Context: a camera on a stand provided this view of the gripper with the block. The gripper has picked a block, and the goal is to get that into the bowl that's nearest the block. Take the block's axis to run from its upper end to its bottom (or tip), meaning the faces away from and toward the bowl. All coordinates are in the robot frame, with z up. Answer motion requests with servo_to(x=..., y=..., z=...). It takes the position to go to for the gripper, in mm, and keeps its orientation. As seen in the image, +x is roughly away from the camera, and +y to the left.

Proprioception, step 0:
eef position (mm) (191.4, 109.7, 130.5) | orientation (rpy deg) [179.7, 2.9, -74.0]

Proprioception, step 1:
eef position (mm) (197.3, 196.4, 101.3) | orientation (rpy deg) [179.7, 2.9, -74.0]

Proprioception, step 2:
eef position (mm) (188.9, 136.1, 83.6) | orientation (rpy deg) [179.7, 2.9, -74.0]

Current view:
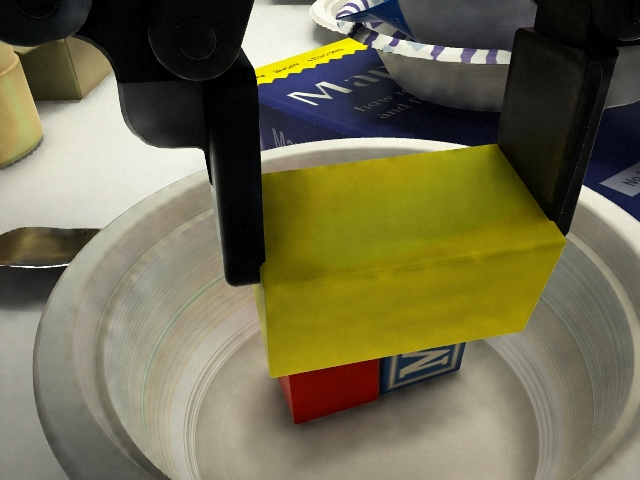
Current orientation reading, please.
[179.7, 2.9, -74.0]
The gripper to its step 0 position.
servo_to(x=191.4, y=109.7, z=130.5)
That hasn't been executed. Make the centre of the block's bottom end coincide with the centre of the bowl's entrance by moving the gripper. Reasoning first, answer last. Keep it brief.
Now at (188.9, 136.1, 83.6)
Move by (18.7, 5.2, -5.9)
x: 188.9 + 18.7 = 207.6
y: 136.1 + 5.2 = 141.3
z: 83.6 - 5.9 = 77.7
Answer: servo_to(x=207.6, y=141.3, z=77.7)
